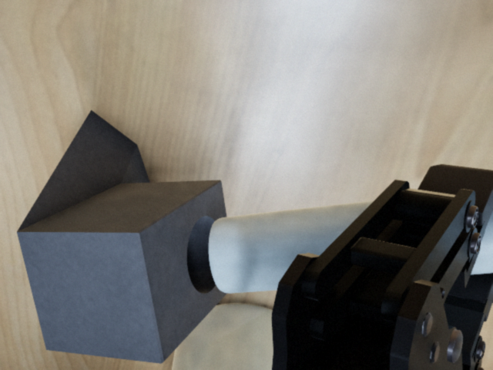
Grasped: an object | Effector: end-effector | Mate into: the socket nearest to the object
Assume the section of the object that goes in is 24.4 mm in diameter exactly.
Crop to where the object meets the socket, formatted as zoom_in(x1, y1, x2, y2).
zoom_in(120, 90, 380, 350)
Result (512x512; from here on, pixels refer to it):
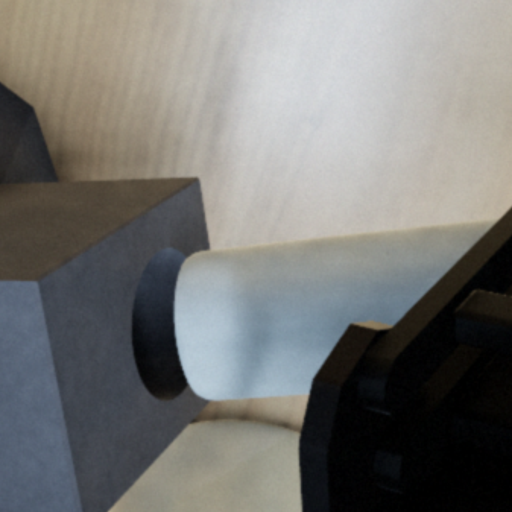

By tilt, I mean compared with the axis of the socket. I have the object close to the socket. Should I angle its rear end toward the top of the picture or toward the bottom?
Bottom

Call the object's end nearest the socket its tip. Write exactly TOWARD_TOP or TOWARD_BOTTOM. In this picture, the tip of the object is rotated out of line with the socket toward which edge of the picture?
TOWARD_BOTTOM

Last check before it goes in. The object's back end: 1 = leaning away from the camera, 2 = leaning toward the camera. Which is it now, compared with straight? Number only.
1

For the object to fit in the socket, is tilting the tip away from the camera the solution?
Yes

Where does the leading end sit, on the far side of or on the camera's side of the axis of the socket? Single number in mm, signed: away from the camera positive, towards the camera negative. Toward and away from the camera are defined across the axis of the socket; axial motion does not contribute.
-8

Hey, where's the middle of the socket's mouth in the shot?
[169, 323]

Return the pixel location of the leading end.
[197, 326]

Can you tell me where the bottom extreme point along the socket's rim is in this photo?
[167, 400]

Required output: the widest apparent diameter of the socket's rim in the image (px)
152 px

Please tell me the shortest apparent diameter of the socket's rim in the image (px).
71 px

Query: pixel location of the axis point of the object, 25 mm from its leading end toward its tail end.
[346, 312]

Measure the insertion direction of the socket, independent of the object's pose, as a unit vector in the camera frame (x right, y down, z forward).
[-0.91, 0.03, 0.41]

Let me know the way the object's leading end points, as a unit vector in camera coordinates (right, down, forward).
[-0.95, 0.12, 0.28]

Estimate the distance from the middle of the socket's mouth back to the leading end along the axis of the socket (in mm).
10 mm

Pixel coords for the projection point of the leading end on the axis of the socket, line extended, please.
[219, 325]

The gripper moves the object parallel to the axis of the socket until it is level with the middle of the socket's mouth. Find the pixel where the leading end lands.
[146, 324]

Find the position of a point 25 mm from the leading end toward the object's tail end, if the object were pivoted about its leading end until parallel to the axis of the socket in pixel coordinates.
[341, 329]
